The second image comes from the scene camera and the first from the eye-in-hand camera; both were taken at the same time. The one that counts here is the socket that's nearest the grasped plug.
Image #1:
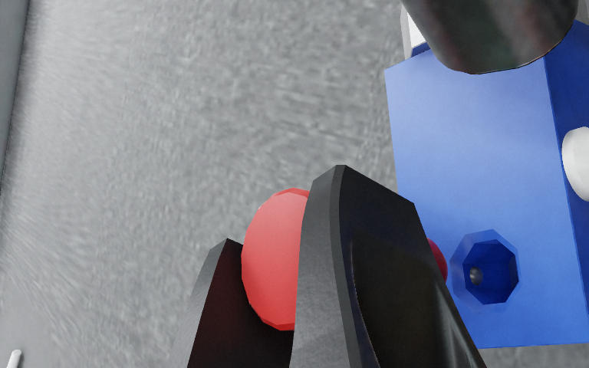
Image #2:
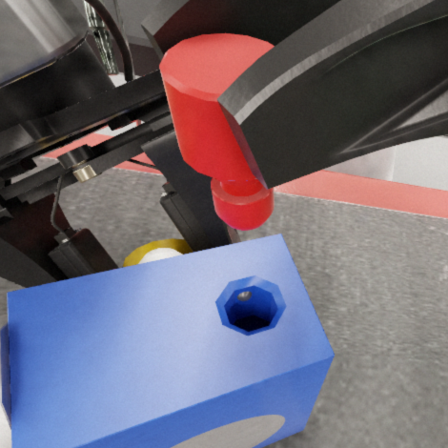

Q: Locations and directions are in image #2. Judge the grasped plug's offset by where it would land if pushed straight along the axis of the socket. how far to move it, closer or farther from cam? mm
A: closer, 9 mm
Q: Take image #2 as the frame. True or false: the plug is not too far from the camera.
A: False
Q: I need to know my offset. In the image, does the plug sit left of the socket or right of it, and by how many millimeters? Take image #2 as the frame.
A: Left of it, 2 mm
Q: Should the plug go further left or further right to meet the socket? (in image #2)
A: right
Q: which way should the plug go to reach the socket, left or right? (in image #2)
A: right
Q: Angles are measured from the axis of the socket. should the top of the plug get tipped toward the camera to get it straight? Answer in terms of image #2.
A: yes
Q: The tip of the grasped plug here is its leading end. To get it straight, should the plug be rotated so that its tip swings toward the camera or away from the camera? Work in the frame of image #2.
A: Away from the camera
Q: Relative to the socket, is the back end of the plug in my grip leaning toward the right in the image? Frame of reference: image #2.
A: No
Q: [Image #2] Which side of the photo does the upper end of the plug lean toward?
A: The left.
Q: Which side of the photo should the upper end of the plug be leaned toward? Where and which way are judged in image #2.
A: The right.
